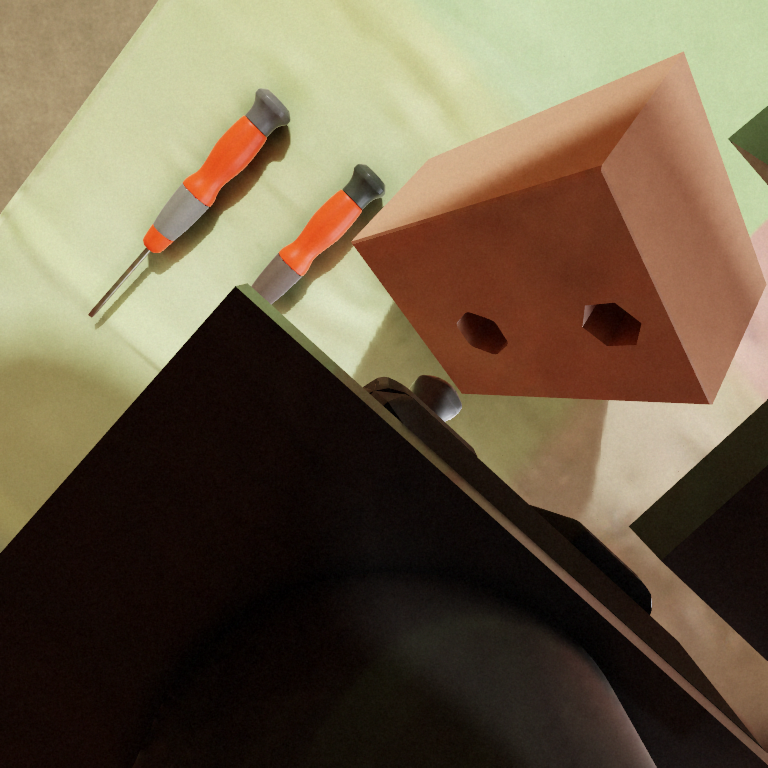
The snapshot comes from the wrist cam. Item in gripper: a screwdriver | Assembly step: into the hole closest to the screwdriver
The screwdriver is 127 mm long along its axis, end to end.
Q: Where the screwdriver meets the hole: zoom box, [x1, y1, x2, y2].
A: [390, 280, 550, 440]
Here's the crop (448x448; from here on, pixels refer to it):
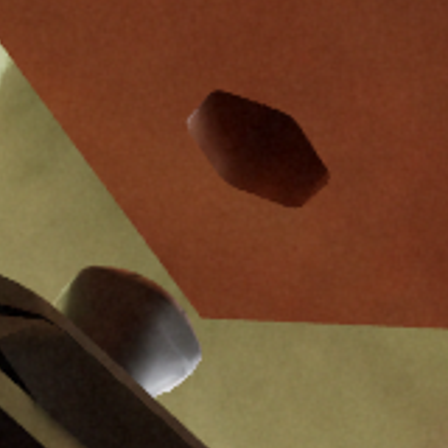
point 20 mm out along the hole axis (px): [169, 271]
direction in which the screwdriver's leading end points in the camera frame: [0.55, -0.72, 0.42]
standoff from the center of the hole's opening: 28 mm
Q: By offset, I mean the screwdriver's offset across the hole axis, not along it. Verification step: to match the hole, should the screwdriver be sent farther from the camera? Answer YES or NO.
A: YES
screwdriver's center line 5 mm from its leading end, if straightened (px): [120, 338]
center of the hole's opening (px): [256, 150]
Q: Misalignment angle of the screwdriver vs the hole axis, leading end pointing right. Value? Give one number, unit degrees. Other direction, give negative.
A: 0
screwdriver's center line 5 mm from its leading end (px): [120, 338]
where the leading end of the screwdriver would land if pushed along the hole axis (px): [271, 128]
